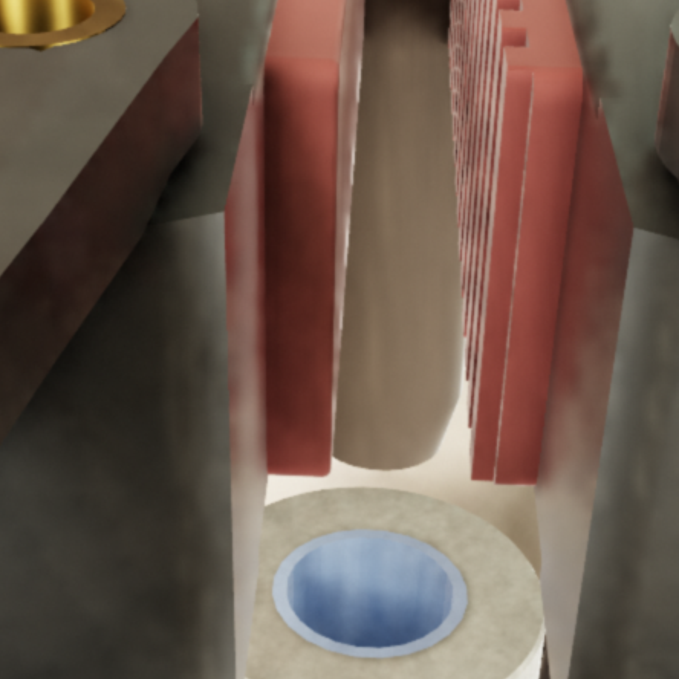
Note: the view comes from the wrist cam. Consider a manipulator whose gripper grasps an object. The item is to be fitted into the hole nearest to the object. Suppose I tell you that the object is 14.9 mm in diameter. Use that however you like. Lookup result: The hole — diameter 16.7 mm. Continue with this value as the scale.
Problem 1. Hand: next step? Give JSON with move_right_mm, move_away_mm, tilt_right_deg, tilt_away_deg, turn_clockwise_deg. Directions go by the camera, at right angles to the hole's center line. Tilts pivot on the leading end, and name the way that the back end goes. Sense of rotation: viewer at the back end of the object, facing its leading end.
{"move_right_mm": 0.0, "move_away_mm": -2.0, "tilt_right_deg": 0, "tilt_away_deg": -2, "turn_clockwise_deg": 0}
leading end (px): [379, 445]
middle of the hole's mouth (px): [370, 589]
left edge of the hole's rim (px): [286, 584]
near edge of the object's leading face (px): [376, 480]
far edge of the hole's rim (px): [373, 537]
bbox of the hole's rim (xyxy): [286, 537, 453, 647]
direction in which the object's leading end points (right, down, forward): [-0.04, 0.90, 0.44]
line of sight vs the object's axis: 58.1°
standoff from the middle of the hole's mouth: 16.2 mm
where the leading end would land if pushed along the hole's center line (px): [370, 577]
